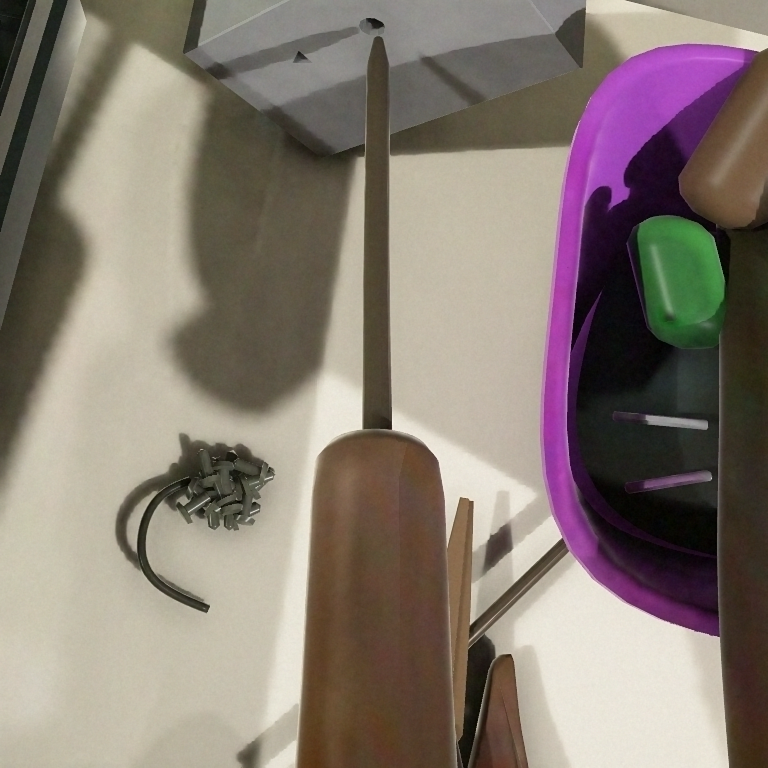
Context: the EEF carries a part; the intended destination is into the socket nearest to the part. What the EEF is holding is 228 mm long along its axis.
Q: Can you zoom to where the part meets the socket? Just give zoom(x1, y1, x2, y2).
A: zoom(310, 0, 470, 160)
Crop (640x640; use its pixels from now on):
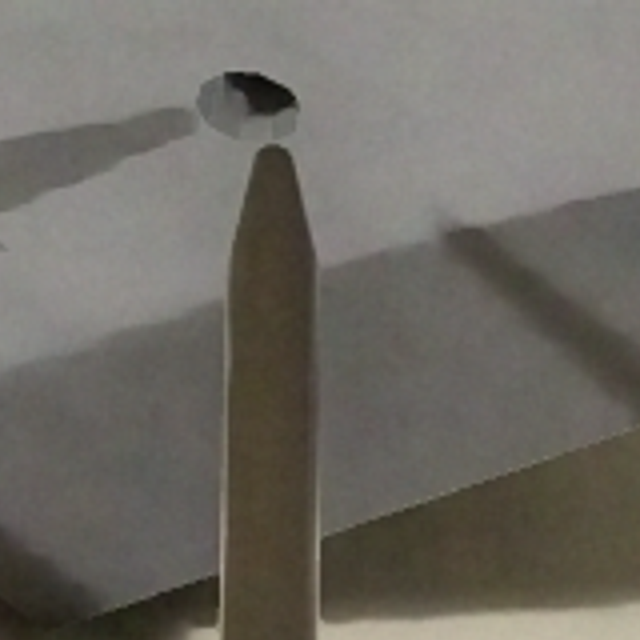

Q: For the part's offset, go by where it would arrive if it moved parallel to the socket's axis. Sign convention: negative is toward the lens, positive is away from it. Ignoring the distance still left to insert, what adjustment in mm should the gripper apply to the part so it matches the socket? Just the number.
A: 3.1

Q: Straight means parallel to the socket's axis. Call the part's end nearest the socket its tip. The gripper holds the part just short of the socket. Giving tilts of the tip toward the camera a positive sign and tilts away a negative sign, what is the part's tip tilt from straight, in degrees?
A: -11°

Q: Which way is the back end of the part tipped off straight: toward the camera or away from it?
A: The back end is tipped toward the camera.

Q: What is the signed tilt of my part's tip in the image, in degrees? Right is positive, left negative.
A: -5°

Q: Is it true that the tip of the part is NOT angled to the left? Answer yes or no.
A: no

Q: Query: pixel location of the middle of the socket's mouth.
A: (249, 107)

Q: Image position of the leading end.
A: (273, 160)

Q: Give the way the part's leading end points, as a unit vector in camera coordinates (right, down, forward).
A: [0.00, -0.88, 0.48]

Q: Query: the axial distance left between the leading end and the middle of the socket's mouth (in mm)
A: 6.0

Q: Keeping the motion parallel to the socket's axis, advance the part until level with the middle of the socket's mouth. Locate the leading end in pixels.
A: (285, 77)
